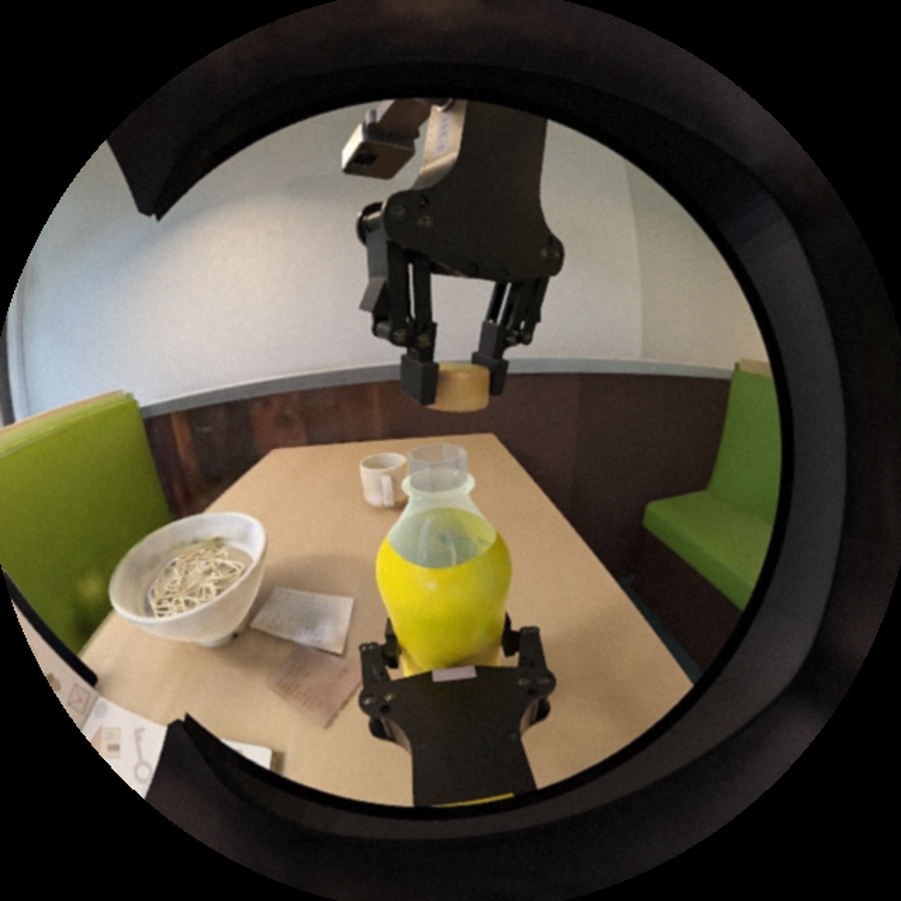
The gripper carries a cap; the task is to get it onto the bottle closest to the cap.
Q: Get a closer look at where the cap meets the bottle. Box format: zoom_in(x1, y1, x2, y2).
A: zoom_in(380, 340, 530, 490)
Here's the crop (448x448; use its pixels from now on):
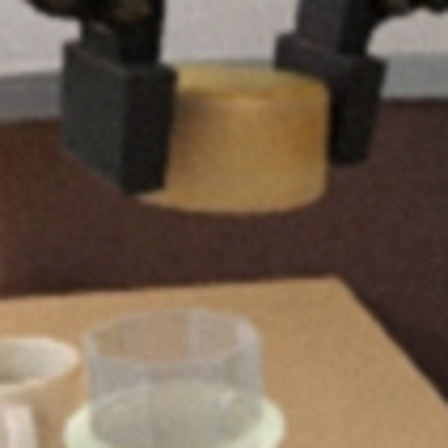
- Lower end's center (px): (220, 183)
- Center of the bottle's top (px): (170, 335)
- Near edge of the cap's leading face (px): (224, 213)
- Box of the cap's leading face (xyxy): [116, 159, 324, 214]
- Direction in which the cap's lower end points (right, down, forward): [-0.04, 0.92, 0.40]
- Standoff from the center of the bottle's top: 18.5 mm
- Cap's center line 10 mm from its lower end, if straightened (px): (218, 118)
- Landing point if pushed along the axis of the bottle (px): (224, 300)
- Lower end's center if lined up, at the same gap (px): (163, 206)
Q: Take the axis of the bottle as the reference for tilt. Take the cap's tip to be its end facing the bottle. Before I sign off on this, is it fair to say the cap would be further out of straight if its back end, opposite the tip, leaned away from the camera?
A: No
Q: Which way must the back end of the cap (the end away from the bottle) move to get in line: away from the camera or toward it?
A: Away from the camera
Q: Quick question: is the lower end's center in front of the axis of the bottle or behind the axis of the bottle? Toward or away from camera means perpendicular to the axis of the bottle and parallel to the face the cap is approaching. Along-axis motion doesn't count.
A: Behind
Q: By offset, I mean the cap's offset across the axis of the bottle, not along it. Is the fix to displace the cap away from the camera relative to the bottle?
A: No
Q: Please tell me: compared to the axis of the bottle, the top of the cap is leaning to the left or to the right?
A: Right
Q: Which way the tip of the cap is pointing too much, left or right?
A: It points too much to the left.
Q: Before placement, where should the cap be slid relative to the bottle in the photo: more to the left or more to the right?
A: It should be slid more to the left.
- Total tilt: 7°
